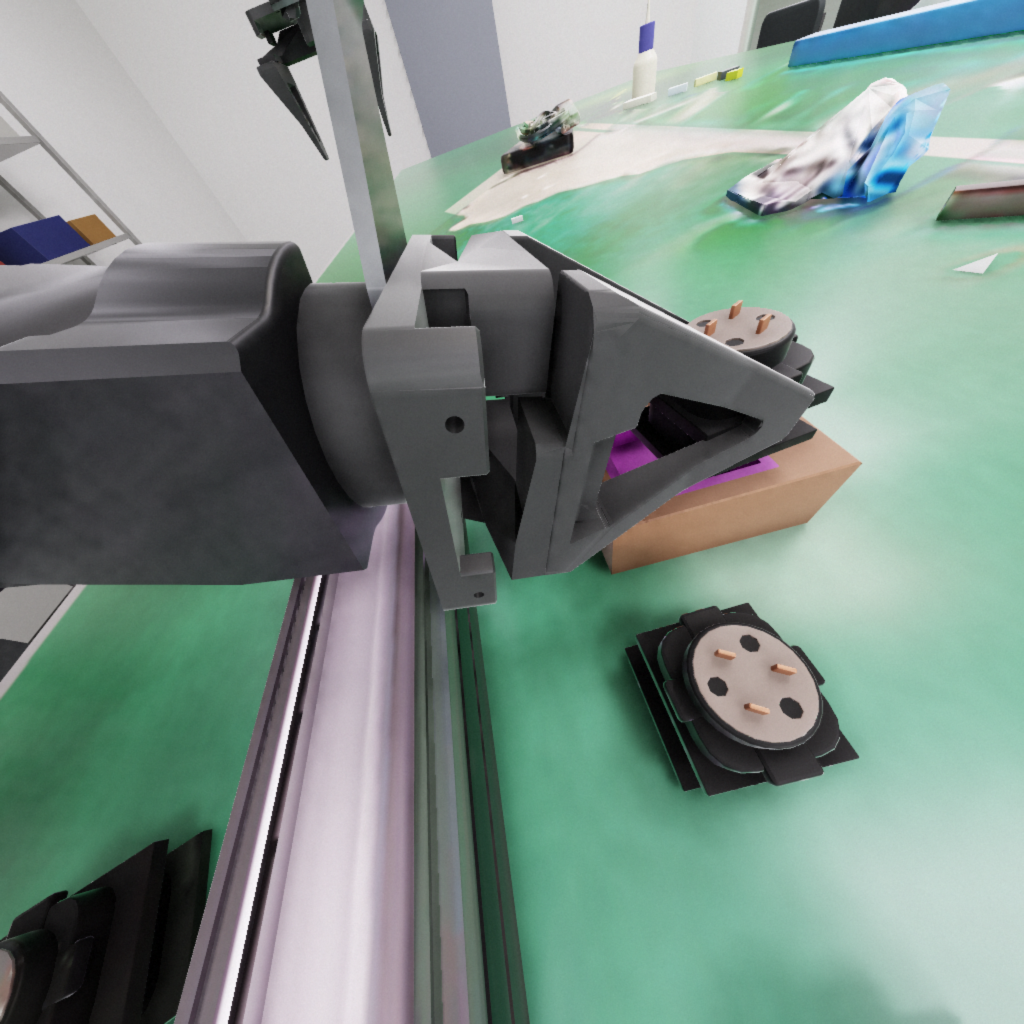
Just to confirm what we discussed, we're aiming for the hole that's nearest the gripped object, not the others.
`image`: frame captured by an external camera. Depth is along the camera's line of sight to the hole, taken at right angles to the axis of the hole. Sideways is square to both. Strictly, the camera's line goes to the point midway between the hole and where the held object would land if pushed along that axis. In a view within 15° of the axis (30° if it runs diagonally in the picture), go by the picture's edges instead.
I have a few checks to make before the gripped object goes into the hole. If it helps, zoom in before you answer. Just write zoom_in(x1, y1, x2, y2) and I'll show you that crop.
zoom_in(574, 230, 1024, 680)
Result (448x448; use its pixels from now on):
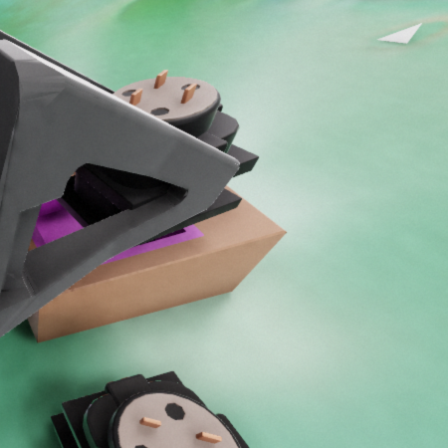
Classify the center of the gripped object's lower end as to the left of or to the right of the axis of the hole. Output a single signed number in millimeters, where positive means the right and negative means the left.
+11.7
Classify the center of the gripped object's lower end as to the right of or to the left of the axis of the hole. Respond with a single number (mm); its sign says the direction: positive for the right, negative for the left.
+11.7
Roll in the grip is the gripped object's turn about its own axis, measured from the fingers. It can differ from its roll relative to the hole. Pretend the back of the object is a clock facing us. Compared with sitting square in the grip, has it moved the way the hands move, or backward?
It has moved backward, 6°.
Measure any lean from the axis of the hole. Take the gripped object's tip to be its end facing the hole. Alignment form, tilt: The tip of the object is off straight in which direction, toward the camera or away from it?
The tip is off straight by 3° toward the camera.
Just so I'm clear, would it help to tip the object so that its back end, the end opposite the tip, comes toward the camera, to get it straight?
Yes
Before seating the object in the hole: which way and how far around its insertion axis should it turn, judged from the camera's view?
clockwise 6°
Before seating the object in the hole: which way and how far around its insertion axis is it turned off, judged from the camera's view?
counterclockwise 6°
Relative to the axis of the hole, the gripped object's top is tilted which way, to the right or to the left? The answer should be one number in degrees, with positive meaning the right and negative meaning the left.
-2
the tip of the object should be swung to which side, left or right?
left
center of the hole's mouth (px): [93, 212]
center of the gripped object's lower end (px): [131, 199]
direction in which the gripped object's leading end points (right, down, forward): [0.24, 0.62, 0.75]
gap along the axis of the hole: 9.4 mm
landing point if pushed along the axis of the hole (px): [125, 218]
